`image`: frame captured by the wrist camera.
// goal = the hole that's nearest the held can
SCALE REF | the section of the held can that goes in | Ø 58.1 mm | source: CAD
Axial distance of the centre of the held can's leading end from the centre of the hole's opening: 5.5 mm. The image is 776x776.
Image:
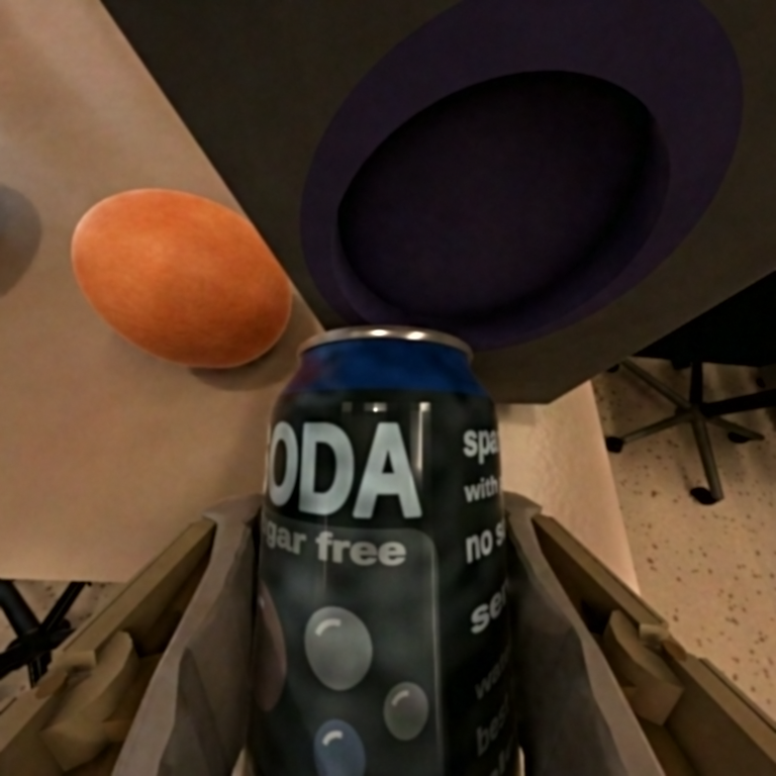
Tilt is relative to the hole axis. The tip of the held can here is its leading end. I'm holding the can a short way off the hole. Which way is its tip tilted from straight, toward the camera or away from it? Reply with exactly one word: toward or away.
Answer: toward
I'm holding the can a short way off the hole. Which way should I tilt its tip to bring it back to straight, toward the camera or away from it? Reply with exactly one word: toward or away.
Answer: away
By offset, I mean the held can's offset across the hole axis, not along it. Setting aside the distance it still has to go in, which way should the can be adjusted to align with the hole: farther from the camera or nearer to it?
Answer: Nearer
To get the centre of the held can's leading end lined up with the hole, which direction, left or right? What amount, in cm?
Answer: 2.15 cm right
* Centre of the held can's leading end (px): [385, 358]
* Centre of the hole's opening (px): [469, 279]
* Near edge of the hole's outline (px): [525, 71]
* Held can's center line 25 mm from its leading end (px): [384, 435]
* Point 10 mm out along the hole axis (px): [471, 317]
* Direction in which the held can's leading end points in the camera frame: [0.01, -0.99, 0.16]
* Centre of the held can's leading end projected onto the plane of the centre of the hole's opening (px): [386, 343]
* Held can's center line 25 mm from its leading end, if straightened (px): [379, 434]
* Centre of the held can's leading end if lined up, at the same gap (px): [470, 299]
